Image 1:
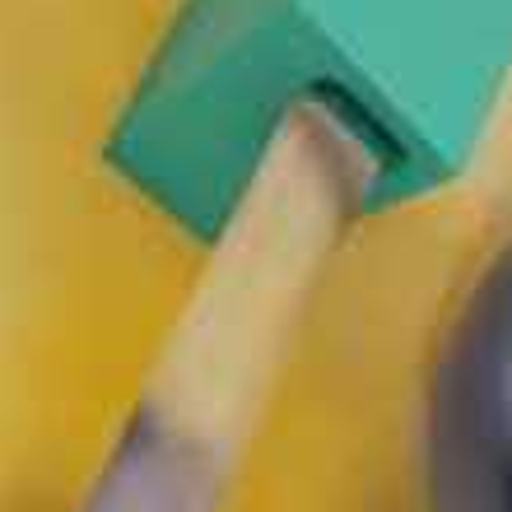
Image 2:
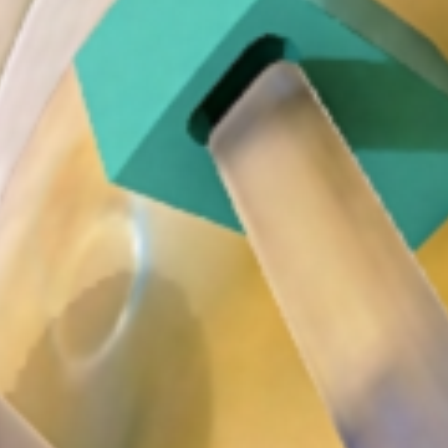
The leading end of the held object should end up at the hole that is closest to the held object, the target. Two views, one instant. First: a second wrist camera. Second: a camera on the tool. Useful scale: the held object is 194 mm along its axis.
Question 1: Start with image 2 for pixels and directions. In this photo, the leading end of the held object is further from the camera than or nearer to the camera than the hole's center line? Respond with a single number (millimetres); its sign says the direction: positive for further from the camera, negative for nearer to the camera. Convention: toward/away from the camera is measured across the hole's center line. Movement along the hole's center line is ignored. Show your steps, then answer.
Image 2: leading end at x=255, y=110, hole at x=243, y=92
Image 1: leading end at x=334, y=139, hole at x=353, y=127
Let g be the gap along the axis, d the offset away from image 2's camera, and s the offset to the right in image 2
s ≈ 0.3 mm
In image 2 it looks 3.3 mm out along the axis: 0.57 g + 0.82 d = 3.3
In image 1 it looks -2.0 mm across the axis (right is positive): -0.82 d + 0.58 s = -2.0
Solving: g = 2.0 mm, d = 2.7 mm
=> 2.7
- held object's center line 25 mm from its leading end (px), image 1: x=270, y=268
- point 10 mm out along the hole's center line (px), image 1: x=329, y=178
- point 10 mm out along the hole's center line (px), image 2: x=261, y=127
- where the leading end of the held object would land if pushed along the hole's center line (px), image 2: x=251, y=103
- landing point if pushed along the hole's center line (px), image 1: x=338, y=130
